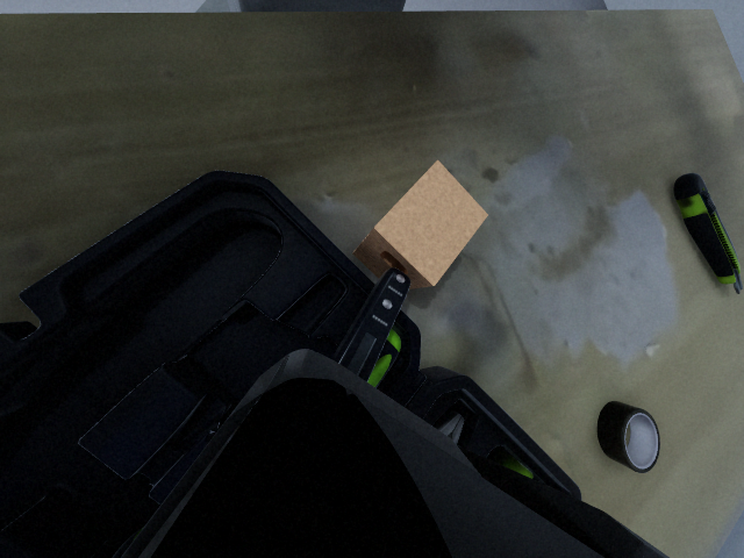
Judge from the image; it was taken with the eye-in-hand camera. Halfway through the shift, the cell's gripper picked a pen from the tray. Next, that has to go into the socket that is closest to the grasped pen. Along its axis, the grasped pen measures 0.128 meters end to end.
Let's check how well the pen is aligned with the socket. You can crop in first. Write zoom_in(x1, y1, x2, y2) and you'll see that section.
zoom_in(280, 230, 440, 390)
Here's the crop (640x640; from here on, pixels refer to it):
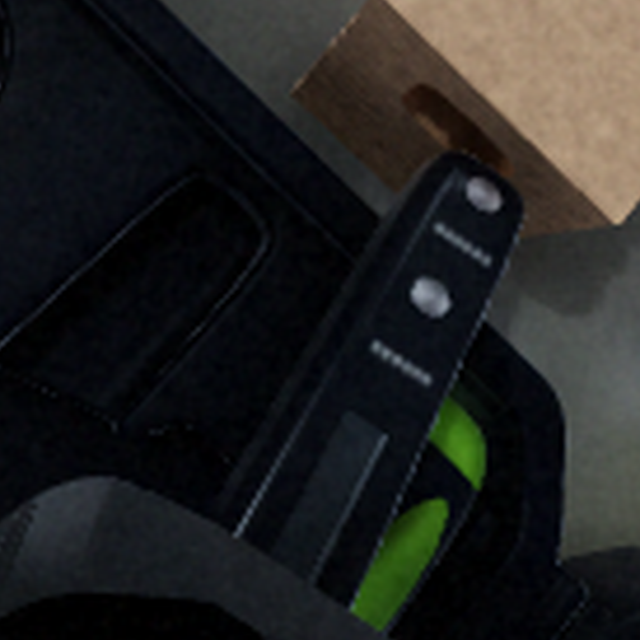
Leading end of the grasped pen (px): [480, 170]
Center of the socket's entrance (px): [457, 134]
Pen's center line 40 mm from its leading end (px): [332, 453]
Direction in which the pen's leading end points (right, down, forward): [0.47, -0.81, 0.35]
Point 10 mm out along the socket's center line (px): [410, 188]
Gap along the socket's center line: 3.1 mm
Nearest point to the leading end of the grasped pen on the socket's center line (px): [443, 150]
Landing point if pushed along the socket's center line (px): [494, 153]

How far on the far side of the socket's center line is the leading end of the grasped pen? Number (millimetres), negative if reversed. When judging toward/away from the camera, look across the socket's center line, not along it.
-3.2

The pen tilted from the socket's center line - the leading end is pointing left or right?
Left
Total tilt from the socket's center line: 12°
